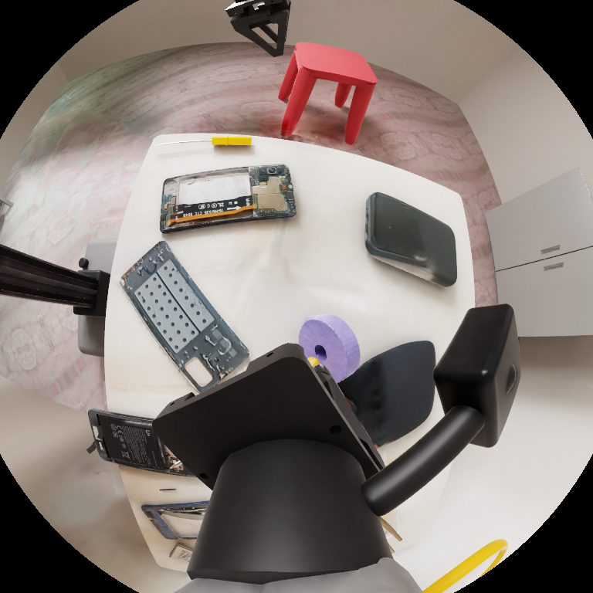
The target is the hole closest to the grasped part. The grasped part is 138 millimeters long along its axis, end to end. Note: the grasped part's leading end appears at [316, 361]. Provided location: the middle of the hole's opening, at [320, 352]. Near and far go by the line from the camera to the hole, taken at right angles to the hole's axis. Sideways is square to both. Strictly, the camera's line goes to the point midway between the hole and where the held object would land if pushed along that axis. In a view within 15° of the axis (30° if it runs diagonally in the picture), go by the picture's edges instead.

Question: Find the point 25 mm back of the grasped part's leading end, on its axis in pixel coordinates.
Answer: [293, 381]
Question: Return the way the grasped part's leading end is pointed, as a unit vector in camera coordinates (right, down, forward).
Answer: [0.73, -0.47, 0.50]
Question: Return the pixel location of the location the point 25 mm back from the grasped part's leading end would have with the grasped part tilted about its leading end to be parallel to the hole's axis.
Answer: [291, 374]
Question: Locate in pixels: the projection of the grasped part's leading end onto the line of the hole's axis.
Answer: [317, 354]
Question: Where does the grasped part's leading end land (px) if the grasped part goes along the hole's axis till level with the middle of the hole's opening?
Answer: [319, 360]
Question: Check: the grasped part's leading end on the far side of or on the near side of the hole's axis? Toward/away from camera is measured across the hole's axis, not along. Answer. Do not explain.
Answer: Far side
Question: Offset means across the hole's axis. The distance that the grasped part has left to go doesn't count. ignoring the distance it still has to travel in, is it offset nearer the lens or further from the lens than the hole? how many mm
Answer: further from the lens, 6.0 mm
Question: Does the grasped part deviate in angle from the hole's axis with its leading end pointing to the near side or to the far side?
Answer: Near side
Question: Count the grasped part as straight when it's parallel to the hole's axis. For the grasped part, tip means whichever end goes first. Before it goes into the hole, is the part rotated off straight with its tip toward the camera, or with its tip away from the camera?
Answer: It's rotated with its tip toward the camera.
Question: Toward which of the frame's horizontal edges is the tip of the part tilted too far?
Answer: Toward the top edge
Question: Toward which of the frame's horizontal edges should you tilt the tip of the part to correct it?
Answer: Toward the bottom edge
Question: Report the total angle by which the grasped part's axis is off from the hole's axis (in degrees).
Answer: 16
